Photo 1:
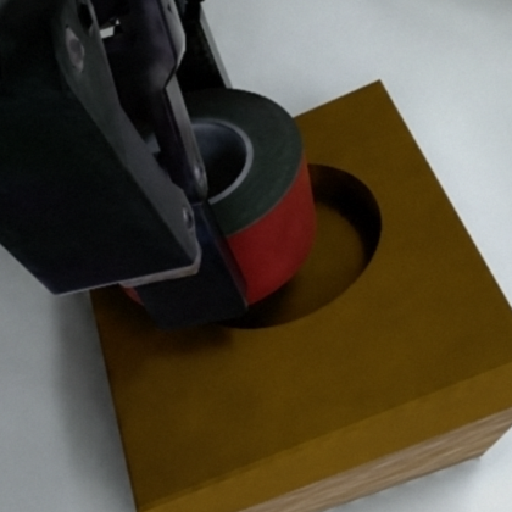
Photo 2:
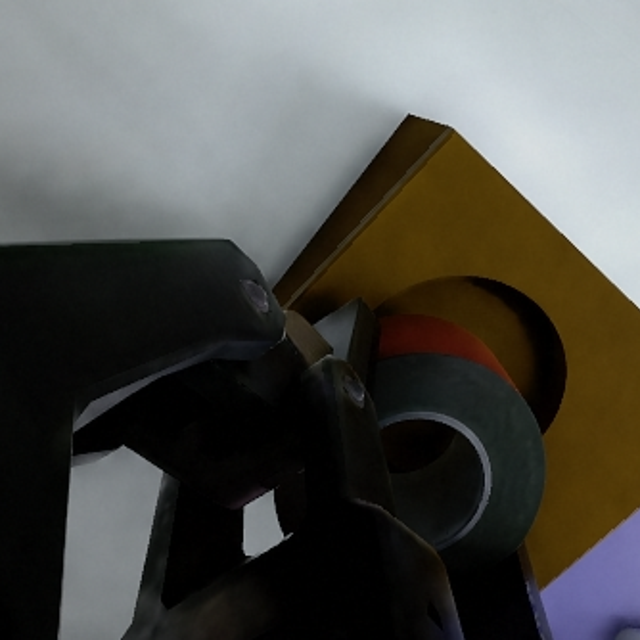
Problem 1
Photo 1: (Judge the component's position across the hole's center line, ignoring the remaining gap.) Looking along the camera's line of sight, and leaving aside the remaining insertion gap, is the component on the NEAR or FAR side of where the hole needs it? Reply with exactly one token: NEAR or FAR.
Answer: FAR

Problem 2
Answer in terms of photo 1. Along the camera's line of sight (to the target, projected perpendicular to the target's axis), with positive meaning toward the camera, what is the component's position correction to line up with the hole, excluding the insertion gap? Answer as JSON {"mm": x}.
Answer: {"mm": 5}

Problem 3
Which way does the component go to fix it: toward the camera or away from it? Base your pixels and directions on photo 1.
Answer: Toward the camera, 5 mm.

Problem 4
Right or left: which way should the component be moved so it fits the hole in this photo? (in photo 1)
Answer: right

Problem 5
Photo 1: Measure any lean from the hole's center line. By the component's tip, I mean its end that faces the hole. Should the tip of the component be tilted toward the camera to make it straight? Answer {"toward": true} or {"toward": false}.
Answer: {"toward": true}

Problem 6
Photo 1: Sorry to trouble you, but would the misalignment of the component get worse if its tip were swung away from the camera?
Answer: Yes

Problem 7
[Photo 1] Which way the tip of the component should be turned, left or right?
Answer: It should be turned to the right.
